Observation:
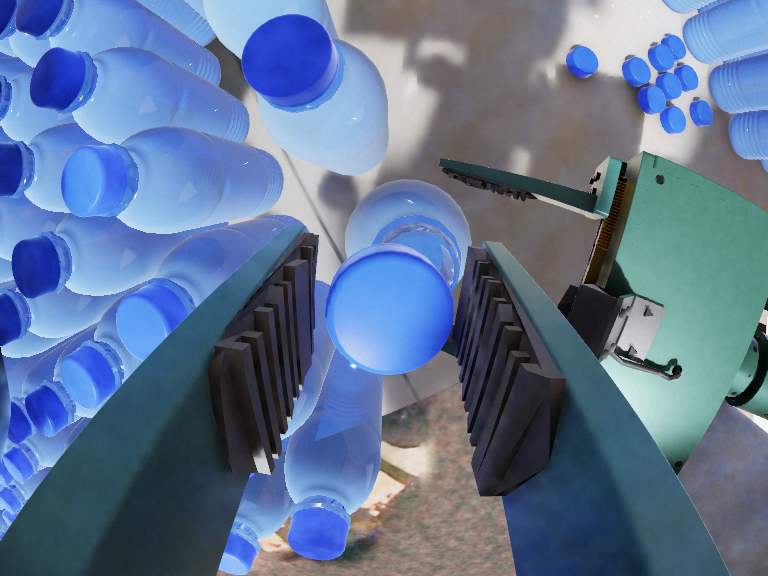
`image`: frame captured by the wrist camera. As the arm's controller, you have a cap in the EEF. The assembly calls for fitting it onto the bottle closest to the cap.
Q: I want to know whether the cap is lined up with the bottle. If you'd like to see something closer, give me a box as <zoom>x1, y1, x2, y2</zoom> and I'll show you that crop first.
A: <zoom>260, 170, 500, 410</zoom>
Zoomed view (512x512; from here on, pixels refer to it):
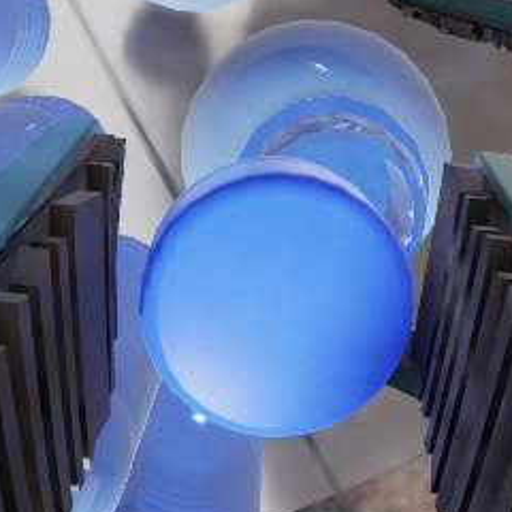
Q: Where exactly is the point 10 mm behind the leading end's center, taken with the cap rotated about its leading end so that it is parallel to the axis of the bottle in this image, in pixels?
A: (270, 309)
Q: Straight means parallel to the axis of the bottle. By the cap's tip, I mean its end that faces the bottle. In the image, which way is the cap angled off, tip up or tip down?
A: Tip down
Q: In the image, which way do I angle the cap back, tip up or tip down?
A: Tip up
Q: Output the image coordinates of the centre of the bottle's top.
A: (339, 217)
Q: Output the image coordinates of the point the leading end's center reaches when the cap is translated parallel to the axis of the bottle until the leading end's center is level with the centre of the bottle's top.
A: (272, 245)
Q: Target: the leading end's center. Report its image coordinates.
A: (271, 281)
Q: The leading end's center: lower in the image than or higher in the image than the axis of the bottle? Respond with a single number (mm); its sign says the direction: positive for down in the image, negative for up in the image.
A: 4.0
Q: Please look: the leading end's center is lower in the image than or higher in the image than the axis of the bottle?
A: Lower
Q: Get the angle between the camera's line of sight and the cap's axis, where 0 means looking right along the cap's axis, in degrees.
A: 15°
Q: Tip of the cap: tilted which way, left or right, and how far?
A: 4° to the left
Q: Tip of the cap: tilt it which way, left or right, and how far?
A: 4° to the right
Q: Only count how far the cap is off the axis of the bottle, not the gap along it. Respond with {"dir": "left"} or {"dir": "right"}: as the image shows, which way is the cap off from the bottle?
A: {"dir": "left"}
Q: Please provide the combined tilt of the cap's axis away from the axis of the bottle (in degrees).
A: 5°
